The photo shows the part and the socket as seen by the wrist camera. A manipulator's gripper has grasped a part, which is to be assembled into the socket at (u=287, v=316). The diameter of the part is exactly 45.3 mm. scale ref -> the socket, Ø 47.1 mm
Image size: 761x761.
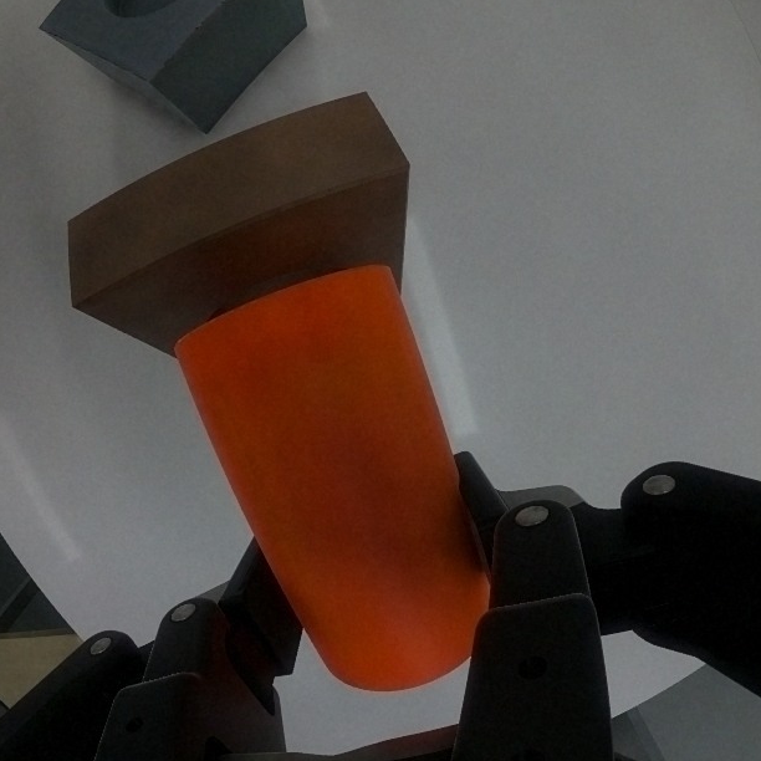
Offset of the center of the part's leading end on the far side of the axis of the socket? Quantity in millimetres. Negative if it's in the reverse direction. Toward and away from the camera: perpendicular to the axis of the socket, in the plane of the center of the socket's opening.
-28
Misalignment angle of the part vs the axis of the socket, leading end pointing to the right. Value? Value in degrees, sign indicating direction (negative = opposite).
-2
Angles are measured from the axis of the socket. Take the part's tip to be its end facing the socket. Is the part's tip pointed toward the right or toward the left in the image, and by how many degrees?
Toward the left, 2°
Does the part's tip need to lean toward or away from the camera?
It needs to lean away from the camera.
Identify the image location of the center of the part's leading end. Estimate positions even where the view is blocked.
(281, 306)
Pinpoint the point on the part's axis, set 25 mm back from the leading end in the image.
(324, 421)
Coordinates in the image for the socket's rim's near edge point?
(275, 277)
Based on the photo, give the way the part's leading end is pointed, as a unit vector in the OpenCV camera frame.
[-0.34, -0.92, -0.18]
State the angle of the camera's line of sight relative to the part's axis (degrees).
84
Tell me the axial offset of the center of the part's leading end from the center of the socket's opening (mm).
9
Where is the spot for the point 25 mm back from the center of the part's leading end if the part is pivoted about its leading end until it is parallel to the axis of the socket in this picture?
(320, 424)
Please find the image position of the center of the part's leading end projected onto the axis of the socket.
(297, 346)
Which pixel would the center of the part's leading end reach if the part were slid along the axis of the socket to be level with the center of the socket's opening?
(269, 269)
